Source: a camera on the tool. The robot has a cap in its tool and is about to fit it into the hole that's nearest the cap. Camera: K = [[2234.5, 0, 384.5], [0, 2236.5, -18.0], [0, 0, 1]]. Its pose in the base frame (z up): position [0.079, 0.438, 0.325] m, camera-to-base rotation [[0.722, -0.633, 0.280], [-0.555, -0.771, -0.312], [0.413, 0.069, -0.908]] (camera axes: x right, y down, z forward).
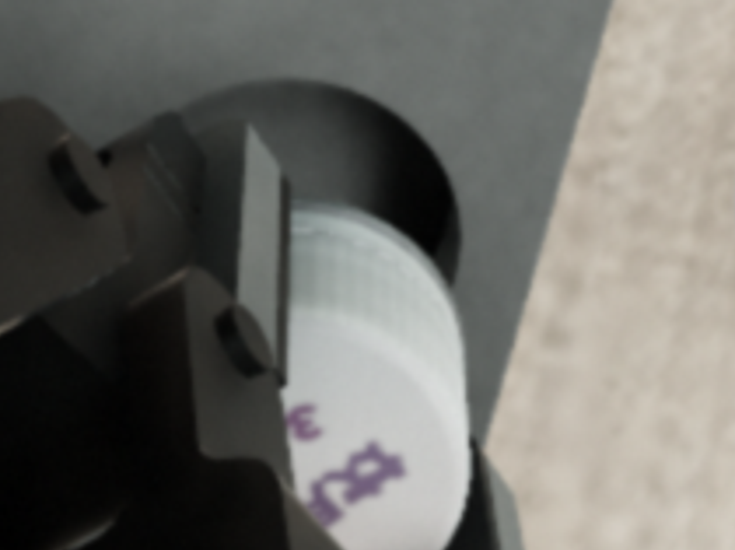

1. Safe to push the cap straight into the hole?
Yes. It's lined up and straight, so guide it straight in.
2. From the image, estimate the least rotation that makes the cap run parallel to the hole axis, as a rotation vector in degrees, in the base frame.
[0, 1, 0]
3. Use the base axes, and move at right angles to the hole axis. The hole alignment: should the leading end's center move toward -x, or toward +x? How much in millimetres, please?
0.0 mm
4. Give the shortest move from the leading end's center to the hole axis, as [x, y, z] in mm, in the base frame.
[0.0, 0.3, 0.0]
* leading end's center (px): (286, 356)
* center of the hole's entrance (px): (283, 243)
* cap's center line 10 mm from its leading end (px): (286, 416)
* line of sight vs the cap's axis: 29.9°
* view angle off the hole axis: 26.7°
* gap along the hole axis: 21.4 mm
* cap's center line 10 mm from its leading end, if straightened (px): (287, 415)
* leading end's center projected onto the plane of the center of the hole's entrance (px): (284, 246)
